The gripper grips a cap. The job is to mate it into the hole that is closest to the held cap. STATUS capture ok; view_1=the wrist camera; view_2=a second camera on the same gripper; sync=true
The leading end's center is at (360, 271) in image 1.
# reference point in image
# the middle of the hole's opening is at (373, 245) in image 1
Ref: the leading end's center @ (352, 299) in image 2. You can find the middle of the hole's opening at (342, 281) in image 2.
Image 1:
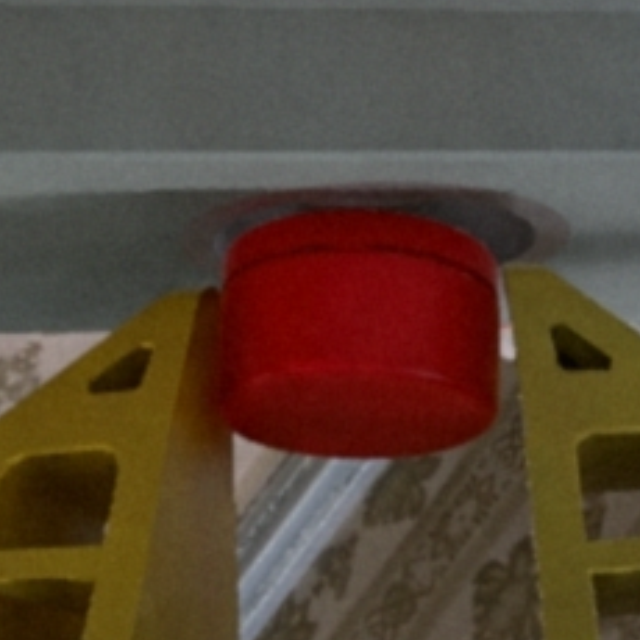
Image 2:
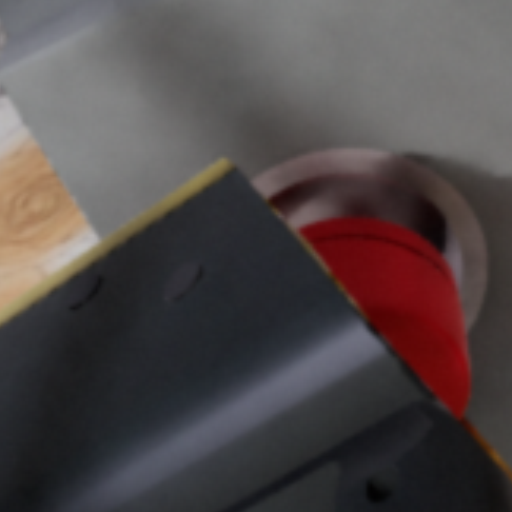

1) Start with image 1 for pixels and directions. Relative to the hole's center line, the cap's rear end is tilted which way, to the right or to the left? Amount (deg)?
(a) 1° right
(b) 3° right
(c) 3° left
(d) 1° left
c
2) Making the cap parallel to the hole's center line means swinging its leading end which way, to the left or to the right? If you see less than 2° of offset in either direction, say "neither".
Left
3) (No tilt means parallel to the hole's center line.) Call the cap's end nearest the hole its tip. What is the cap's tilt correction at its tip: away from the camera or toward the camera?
The tip needs 10° toward the camera.
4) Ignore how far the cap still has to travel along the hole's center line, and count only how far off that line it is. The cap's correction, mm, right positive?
1.5 mm
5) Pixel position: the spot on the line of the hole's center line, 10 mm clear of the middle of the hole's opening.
(376, 336)
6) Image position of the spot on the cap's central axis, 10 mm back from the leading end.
(357, 359)
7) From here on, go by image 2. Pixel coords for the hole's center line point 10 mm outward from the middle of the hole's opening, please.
(352, 324)
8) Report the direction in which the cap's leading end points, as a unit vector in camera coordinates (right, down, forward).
[0.05, -0.44, 0.90]
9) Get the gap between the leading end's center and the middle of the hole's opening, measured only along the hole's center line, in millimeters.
2.8
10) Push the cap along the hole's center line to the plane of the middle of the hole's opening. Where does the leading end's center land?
(349, 287)
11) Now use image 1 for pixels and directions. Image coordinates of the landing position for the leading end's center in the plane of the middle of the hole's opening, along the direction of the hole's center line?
(359, 247)
